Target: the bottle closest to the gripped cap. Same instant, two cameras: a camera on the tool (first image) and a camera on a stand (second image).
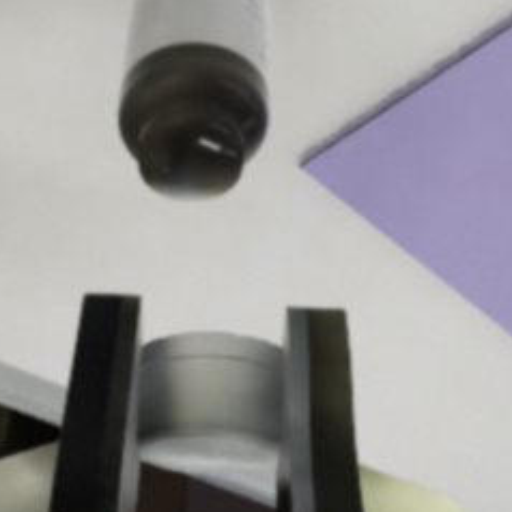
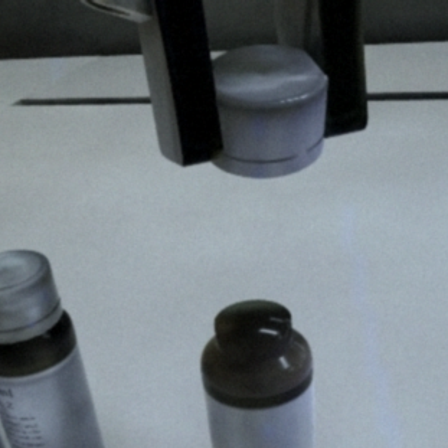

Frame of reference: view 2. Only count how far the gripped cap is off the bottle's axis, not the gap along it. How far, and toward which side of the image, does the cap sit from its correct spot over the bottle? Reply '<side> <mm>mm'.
right 4.5mm
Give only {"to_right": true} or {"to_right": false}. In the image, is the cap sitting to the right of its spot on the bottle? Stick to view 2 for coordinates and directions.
{"to_right": true}
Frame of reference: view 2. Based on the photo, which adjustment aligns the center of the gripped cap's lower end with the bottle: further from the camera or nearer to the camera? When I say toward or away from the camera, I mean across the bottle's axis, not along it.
Nearer
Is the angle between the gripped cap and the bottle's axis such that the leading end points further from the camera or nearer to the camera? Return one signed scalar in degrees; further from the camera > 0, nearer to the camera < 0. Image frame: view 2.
14
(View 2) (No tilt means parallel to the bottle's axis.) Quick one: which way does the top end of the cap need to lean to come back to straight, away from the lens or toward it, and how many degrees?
Away from the lens, 14°
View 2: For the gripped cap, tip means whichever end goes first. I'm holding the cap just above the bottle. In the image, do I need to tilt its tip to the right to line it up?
Yes
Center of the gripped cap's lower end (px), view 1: (214, 360)
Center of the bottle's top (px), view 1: (190, 165)
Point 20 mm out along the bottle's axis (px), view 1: (184, 265)
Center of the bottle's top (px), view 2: (252, 319)
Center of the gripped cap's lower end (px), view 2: (263, 144)
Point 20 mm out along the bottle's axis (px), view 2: (244, 231)
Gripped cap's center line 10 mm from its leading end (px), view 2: (263, 92)
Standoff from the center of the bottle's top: 36.1 mm
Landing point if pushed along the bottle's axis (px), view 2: (274, 315)
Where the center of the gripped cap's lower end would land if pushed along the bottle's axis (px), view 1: (220, 168)
